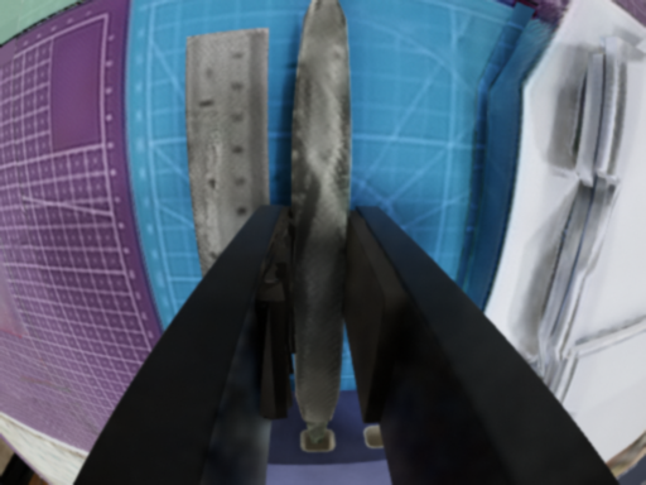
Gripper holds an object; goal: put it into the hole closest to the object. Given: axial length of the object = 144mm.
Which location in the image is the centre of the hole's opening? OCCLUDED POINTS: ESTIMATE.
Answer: (317, 440)

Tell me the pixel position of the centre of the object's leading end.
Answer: (316, 442)

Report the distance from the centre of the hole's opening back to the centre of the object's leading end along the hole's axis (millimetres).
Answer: 5.4

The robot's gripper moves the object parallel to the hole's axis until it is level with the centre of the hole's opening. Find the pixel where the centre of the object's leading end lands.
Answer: (316, 449)

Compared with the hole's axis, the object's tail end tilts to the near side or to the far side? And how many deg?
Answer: 7° to the far side

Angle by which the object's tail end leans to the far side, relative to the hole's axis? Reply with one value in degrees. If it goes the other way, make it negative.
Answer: 7

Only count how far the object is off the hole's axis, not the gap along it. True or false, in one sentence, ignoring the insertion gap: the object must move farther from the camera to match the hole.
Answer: True, it must move farther from the camera.

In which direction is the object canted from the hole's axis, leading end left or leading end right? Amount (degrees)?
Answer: 0°
